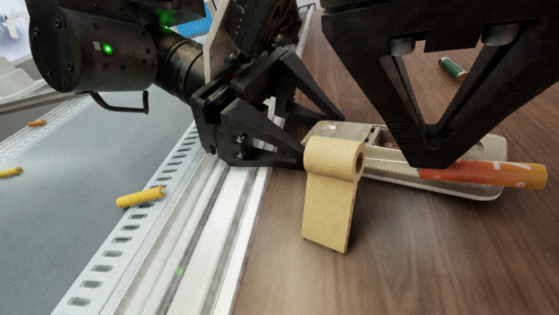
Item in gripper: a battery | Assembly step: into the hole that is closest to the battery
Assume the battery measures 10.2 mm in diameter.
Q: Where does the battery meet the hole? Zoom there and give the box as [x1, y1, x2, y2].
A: [330, 60, 530, 260]
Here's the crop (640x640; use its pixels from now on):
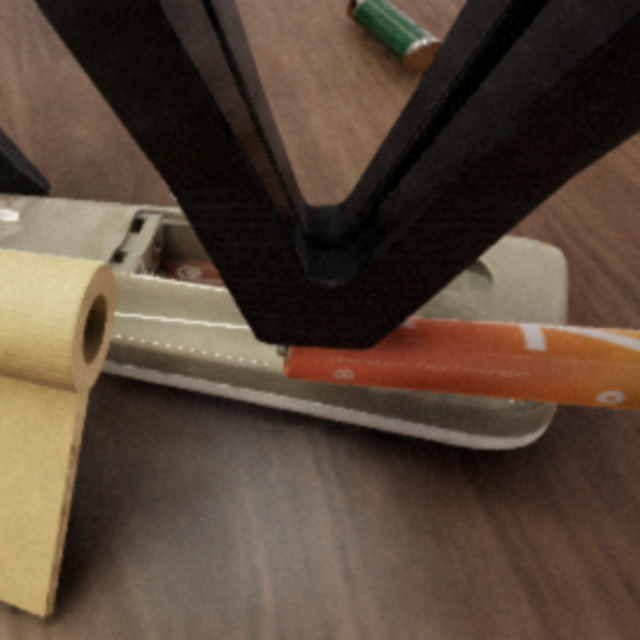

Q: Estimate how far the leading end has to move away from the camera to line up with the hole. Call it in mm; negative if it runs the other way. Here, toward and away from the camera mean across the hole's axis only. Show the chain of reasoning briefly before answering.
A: Leading end at (277, 343), hole at (95, 329)
Gap along the axis ≈ 27.4 mm
Pushed straight in, it lands at (93, 312)
Its miss has a component of 4.1 px towards the camera
Scale that way ≈ 1.67 px/mm
Offset = 4.1 / 1.67 = 2.5 mm
Answer: +2.5

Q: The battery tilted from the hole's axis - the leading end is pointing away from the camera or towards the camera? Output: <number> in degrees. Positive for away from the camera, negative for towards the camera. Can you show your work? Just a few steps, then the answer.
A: If it were straight, the battery would be seen about 86° from end-on
It's seen about 96° from end-on
Its rear end leans 96 - 86 = 10° away from the camera, so its leading end points towards the camera
Answer: -10

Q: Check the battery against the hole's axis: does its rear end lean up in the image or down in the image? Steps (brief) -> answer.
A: Leading end at (277, 343)
30 mm back along its center line: (533, 362)
If it were straight, that would be at (541, 388)
The difference has a component of 25.0 px up in the image
At about 7.68 px/mm, that's 25.0 / 7.68 = 3.3 mm
Its rear end leans asin(3.3 / 30) = 6° that way, so its leading end points down in the image
Answer: Up

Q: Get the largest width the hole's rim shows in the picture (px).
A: 72 px

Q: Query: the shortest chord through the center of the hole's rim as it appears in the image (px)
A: 20 px

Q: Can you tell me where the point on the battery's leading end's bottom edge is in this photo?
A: (274, 376)

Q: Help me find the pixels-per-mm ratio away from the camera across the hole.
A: 1.6

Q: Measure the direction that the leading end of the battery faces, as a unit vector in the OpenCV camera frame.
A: [-0.91, -0.07, 0.40]

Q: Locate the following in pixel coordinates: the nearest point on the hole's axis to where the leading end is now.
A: (275, 361)
